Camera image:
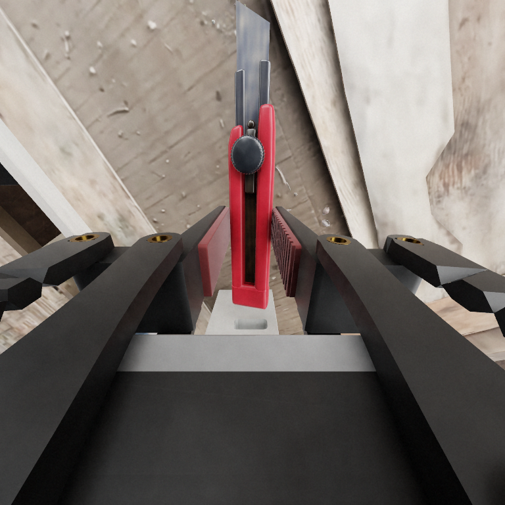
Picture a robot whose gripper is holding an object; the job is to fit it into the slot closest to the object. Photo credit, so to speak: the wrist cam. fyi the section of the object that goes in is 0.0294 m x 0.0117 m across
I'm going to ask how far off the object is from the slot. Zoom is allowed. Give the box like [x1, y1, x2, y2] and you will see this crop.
[140, 160, 330, 350]
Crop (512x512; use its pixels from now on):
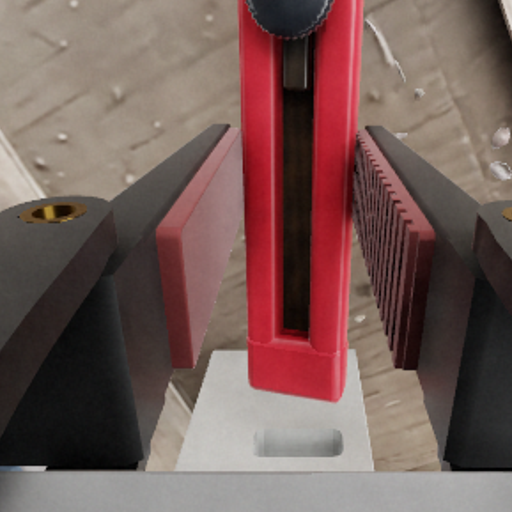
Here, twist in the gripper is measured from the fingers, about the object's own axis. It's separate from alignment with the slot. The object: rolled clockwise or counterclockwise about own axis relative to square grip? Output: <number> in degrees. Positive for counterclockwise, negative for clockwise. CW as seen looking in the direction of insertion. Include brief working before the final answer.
Across its leading end, its midline runs from (253, 381) to (342, 397)
Square in the fingers, that would run from (250, 388) to (343, 389)
So it's rolled about 16° clockwise
So: -16
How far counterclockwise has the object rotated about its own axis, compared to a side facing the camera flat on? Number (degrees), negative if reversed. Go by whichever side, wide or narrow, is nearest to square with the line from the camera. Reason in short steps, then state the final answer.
Across its leading end, its midline runs from (253, 381) to (342, 397)
Square to the camera, that would run from (250, 388) to (343, 389)
So it's rolled about 16° clockwise
So: -16
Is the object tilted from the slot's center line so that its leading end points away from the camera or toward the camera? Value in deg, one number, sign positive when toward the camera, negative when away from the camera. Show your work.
If it were straight, the object would be seen about 52° from end-on
It's seen about 54° from end-on
Its tail end leans 54 - 52 = 2° away from the camera, so its leading end points toward the camera
So: 2
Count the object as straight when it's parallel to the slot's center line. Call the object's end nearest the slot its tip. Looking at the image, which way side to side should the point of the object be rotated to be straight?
Right
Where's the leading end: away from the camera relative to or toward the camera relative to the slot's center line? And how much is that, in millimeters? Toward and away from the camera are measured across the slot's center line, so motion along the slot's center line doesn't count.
4.8 mm toward
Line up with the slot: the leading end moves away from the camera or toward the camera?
Away
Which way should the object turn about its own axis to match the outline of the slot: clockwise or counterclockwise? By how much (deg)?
15° counterclockwise
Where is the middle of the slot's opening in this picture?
(297, 442)
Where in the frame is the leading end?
(296, 389)
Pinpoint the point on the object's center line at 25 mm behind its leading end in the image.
(297, 316)
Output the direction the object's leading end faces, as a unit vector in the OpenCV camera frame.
[-0.01, 0.94, 0.34]
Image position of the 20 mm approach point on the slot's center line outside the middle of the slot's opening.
(296, 393)
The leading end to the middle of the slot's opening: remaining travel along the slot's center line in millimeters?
25.6 mm
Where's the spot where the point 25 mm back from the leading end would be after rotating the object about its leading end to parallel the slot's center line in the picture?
(294, 317)
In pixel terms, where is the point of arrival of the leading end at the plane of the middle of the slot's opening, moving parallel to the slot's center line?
(298, 453)
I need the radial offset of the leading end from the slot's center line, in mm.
4.8
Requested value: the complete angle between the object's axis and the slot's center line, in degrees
2
